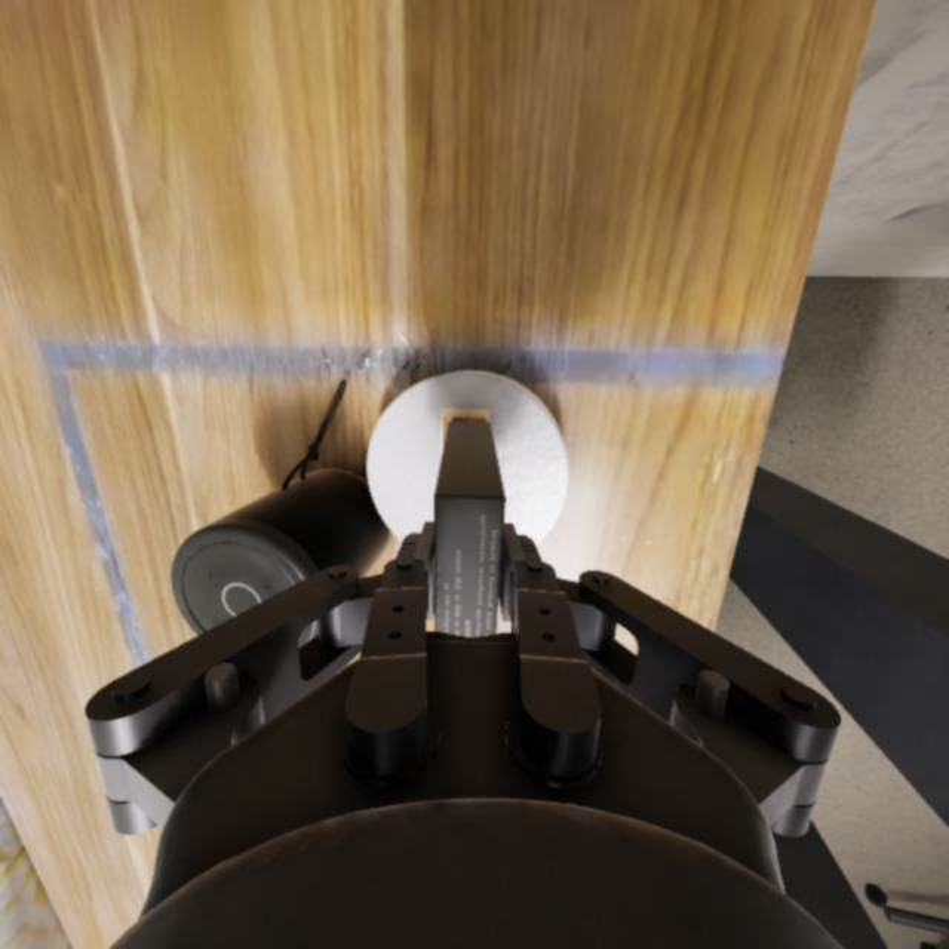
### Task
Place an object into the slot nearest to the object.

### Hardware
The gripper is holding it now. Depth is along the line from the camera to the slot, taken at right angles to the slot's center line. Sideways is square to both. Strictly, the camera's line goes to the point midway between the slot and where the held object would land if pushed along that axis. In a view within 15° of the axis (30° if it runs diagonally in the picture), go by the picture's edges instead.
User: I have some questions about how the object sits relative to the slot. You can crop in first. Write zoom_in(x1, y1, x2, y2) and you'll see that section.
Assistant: zoom_in(270, 300, 590, 620)
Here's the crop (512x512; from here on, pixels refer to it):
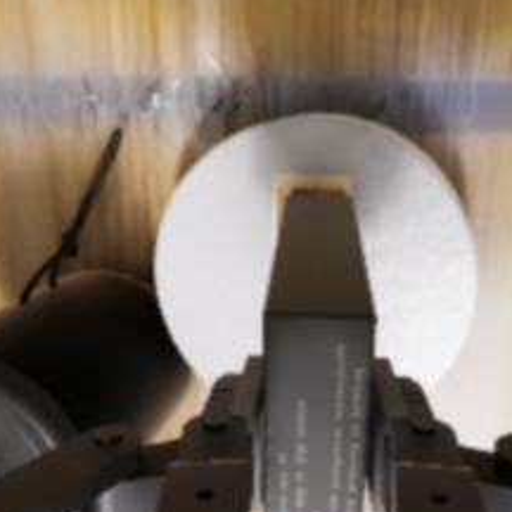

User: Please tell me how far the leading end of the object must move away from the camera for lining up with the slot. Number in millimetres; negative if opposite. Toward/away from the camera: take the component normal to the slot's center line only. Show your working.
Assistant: Leading end at (316, 291), slot at (310, 286)
Gap along the axis ≈ 5.3 mm
Pushed straight in, it lands at (318, 286)
Its miss has a component of 4.0 px towards the camera
Scale that way ≈ 2.6 px/mm
Offset = 4.0 / 2.6 = 1.5 mm
Answer: 1.5

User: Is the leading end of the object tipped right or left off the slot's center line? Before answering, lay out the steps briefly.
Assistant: Leading end at (316, 291)
50 mm back along its center line: (315, 362)
If it were straight, that would be at (286, 346)
The difference has a component of 33.5 px right
At about 3.6 px/mm, that's 33.5 / 3.6 = 9.3 mm
Its back end leans asin(9.3 / 50) = 11° that way, so its leading end points left
Answer: left

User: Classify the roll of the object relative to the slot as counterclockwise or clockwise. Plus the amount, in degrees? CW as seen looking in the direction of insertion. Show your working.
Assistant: Across its leading end, its midline runs from (284, 290) to (348, 291)
Matched to the slot, that would run from (284, 291) to (348, 291)
So it's rolled about 1° clockwise
Answer: clockwise, 1°

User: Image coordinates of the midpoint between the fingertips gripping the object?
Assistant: (317, 402)

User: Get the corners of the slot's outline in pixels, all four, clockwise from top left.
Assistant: (277, 187), (346, 189), (341, 378), (278, 373)
